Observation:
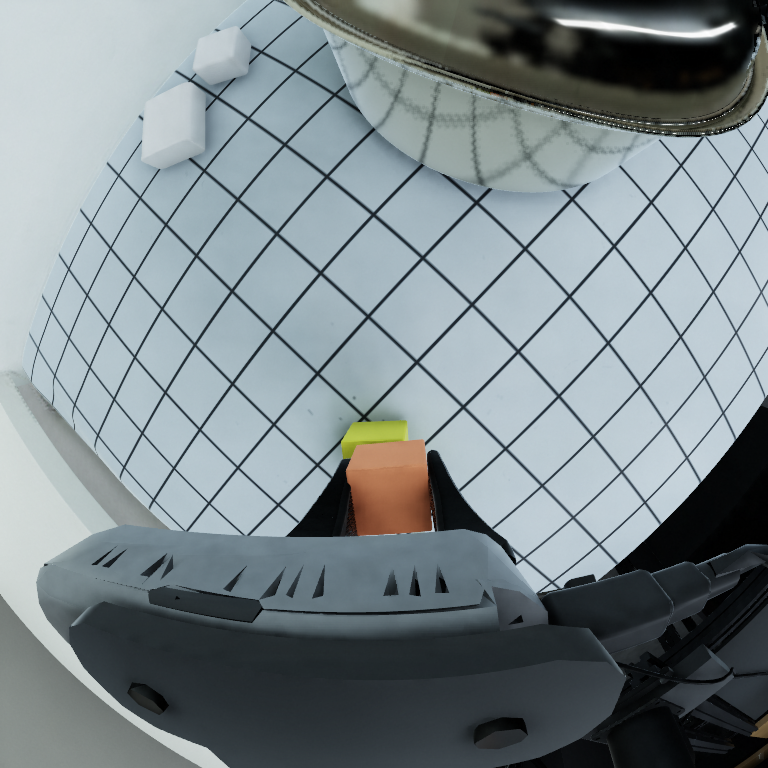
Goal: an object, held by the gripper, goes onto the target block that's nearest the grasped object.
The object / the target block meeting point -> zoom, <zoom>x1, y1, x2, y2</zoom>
<zoom>280, 370, 460, 550</zoom>
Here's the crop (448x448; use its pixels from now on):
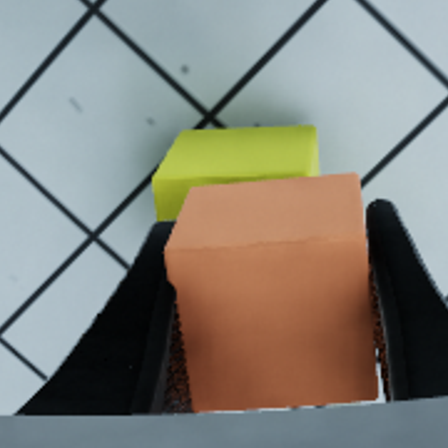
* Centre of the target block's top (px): (235, 249)
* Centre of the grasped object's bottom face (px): (282, 254)
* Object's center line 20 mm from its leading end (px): (277, 296)
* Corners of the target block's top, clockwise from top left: (149, 177), (310, 172), (318, 317), (167, 318)
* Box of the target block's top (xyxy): [149, 172, 318, 318]
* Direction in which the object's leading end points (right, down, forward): [0.07, -0.17, 0.98]
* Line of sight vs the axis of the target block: 26 degrees
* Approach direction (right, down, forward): [0.11, -0.21, 0.97]
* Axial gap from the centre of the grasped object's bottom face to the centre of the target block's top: 7.8 mm
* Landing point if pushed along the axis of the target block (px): (285, 239)
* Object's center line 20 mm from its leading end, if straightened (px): (273, 300)
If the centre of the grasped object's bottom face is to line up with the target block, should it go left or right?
Left
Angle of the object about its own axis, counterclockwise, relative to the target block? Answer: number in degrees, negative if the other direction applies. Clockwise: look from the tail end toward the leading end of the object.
+3
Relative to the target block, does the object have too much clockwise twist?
No.
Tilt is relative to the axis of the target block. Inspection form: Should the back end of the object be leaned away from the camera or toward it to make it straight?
The back end should be leaned 2° away from the camera.
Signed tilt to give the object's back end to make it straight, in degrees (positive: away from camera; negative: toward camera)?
+2°
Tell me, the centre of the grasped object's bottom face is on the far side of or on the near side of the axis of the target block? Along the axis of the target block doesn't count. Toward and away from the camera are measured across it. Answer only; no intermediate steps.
Near side
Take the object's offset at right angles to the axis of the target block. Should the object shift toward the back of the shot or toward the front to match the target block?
Toward the back
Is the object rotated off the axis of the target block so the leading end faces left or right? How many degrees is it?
Left, 2 degrees
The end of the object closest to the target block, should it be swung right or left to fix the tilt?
It should be swung right.
